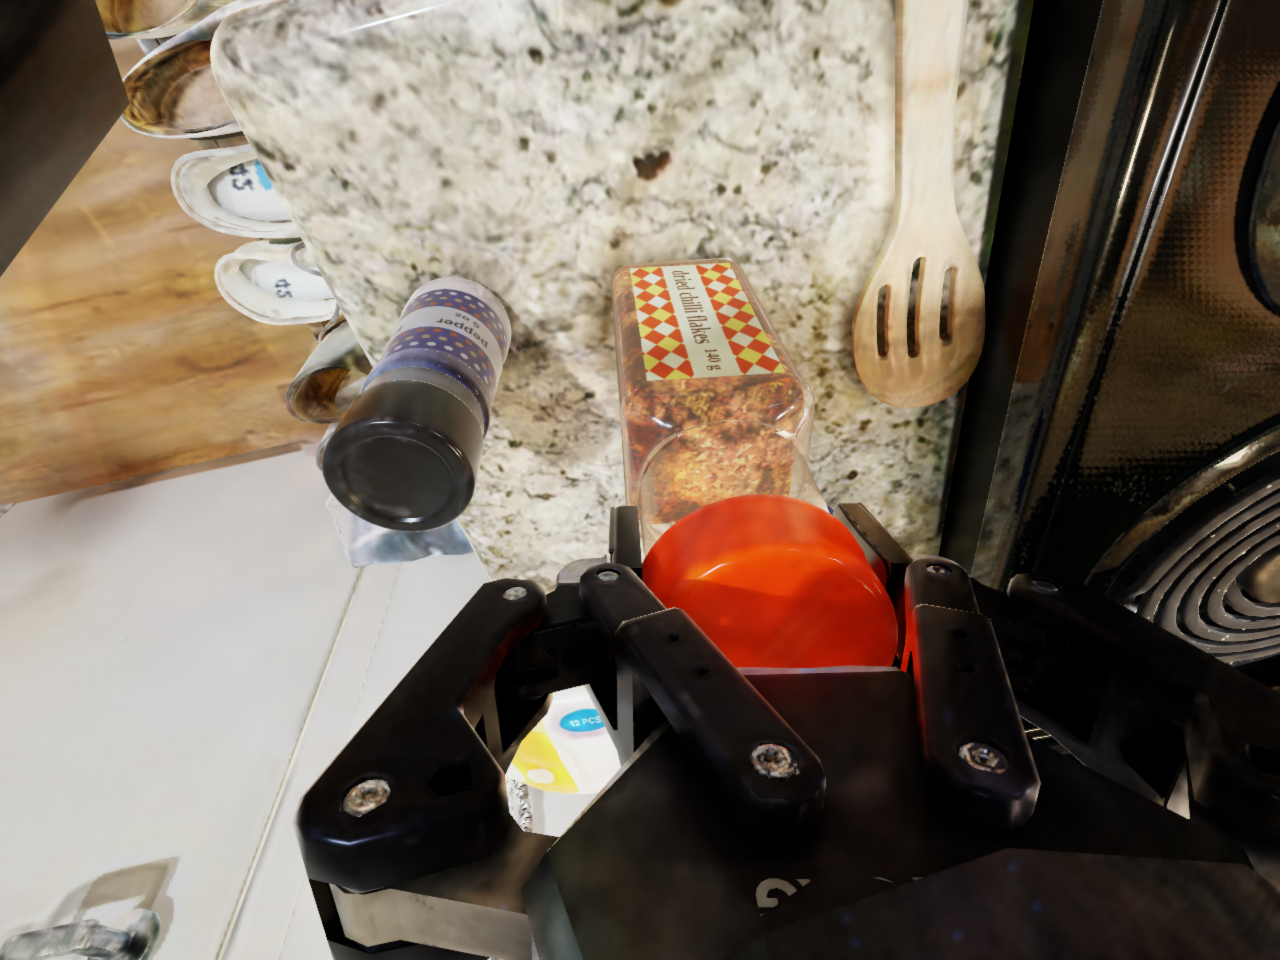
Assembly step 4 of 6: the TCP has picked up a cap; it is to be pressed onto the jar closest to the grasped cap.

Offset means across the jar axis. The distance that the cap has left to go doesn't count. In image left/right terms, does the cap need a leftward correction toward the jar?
No
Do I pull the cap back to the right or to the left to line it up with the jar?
right
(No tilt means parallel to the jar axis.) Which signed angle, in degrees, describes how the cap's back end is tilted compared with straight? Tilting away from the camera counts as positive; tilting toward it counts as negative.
-14°
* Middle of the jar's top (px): [738, 545]
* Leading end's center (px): [750, 596]
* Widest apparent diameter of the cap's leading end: 234 px
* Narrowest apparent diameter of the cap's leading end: 187 px
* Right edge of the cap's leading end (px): [865, 565]
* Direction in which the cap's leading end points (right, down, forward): [-0.02, -0.43, 0.90]
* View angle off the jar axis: 47°
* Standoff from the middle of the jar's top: 17.6 mm
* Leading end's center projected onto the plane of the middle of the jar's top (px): [735, 545]
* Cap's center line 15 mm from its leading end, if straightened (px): [764, 648]
